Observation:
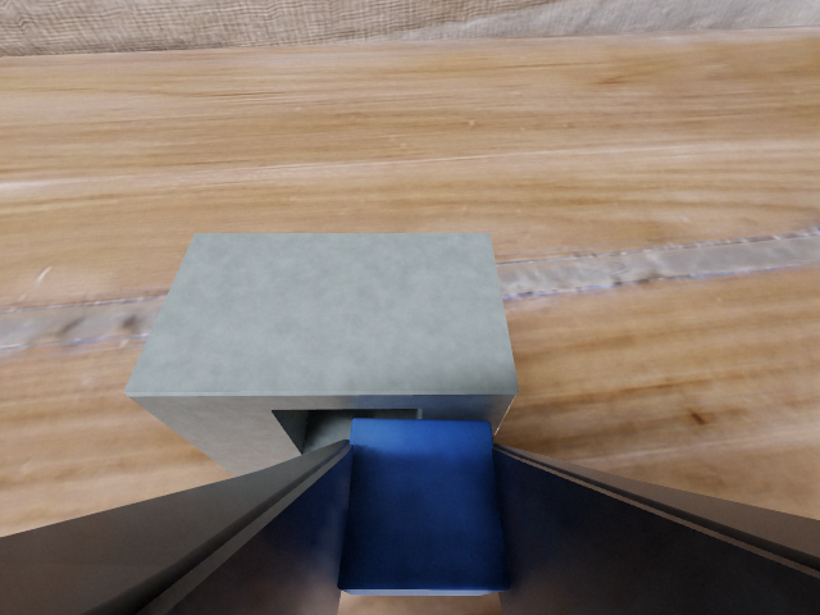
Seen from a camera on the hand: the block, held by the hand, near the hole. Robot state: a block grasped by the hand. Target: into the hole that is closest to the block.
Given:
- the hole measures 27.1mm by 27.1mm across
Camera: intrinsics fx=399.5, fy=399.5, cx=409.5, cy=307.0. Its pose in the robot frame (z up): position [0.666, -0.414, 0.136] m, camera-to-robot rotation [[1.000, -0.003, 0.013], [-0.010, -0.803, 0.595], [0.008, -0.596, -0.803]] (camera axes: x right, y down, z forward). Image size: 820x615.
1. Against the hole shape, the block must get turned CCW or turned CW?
CCW

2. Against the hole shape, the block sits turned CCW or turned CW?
CW

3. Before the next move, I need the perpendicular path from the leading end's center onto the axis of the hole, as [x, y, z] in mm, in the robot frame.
[-13.1, 0.0, 1.9]

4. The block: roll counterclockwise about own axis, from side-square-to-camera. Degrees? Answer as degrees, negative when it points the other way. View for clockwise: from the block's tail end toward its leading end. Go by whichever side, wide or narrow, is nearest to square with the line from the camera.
-4

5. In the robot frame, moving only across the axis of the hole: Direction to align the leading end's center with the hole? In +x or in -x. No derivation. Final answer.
-x

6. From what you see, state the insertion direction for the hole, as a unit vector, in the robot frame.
[0.00, 1.00, 0.00]

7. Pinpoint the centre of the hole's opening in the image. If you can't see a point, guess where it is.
(354, 434)

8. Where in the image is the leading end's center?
(417, 441)

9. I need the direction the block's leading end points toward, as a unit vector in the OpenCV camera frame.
[0.00, -0.79, 0.61]

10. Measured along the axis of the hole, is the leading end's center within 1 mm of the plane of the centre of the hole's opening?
yes

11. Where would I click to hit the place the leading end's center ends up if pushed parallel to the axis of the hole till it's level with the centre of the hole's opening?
(417, 437)
